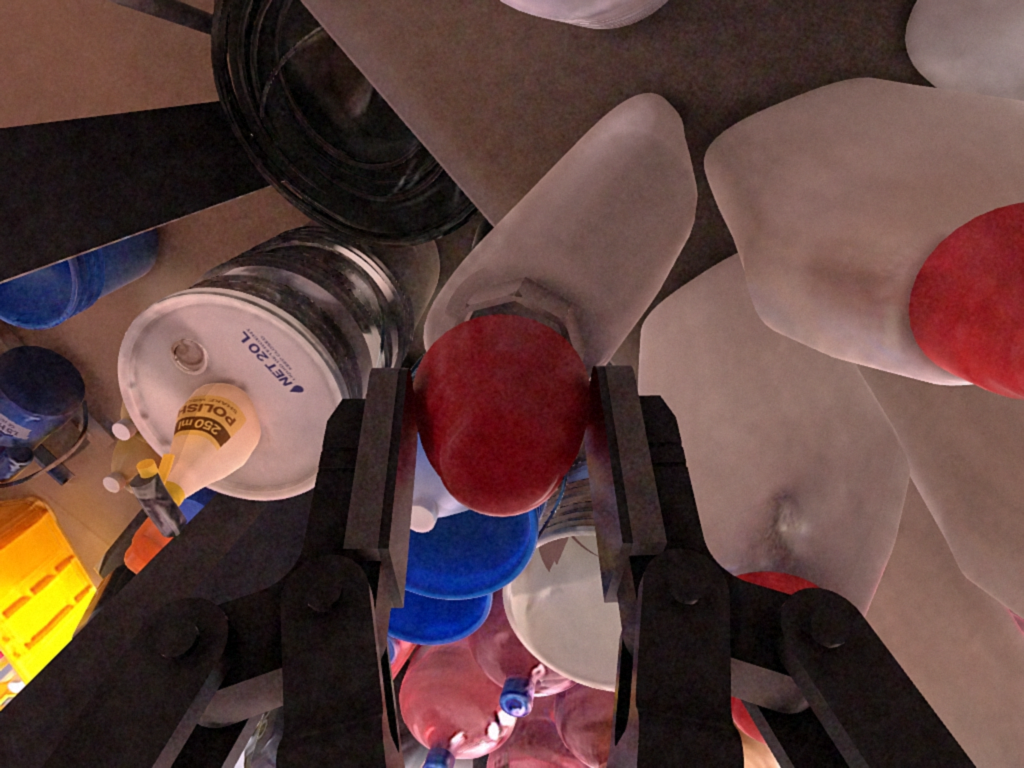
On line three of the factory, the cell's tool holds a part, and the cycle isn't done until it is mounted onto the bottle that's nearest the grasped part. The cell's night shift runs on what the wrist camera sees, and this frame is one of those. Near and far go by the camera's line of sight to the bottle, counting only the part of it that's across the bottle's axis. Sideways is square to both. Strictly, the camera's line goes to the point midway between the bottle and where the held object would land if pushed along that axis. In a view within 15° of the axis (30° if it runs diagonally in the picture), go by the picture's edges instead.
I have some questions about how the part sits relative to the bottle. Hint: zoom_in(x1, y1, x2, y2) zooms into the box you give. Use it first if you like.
zoom_in(300, 260, 620, 580)
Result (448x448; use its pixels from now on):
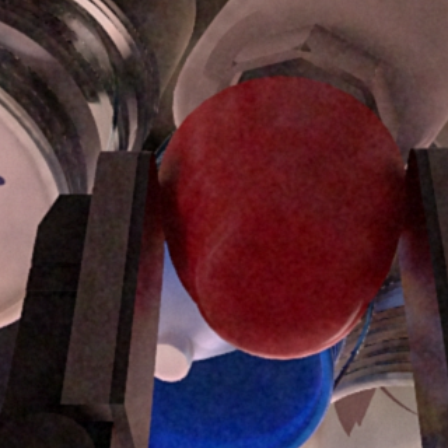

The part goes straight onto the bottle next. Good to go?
Not yet. Swing the part's rear end 8.9° left and 9.3° away from the camera, pivoting on its leading end. Shift the part 0.2 cm left and 0.4 cm towards the camera. Then guide it straight on.

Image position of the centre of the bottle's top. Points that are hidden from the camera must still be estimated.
[292, 140]

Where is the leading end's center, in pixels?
[282, 195]

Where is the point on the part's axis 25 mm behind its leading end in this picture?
[282, 275]

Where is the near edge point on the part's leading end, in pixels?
[332, 83]

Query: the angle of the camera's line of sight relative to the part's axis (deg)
22.1°

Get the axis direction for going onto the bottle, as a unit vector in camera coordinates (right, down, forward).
[0.19, -0.43, 0.88]

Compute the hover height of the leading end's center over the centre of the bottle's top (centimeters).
0.8 cm

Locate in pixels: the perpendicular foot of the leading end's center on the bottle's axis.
[281, 163]

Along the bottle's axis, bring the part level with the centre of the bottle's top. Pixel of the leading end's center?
[293, 170]
